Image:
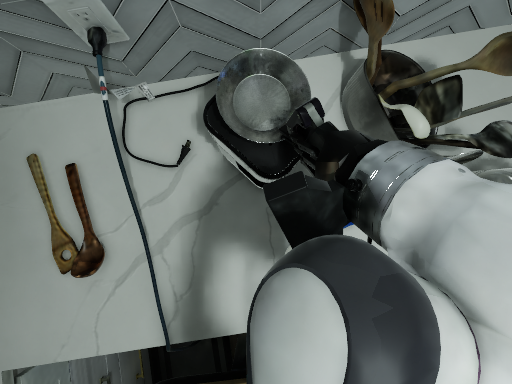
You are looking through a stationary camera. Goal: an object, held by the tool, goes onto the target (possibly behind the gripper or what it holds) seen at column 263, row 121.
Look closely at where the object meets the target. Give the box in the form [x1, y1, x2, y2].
[100, 0, 370, 270]
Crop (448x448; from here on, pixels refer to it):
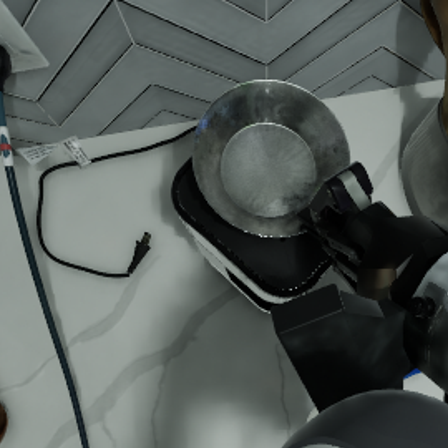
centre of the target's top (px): (270, 201)
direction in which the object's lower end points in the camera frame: [-0.10, 0.09, 0.99]
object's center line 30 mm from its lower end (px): (272, 157)
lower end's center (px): (268, 171)
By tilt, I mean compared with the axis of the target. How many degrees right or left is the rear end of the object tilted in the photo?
6° right.
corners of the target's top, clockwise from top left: (254, 97), (379, 203), (287, 308), (161, 198)
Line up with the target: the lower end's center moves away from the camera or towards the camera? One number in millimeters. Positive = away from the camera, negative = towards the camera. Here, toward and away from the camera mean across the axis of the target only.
-21
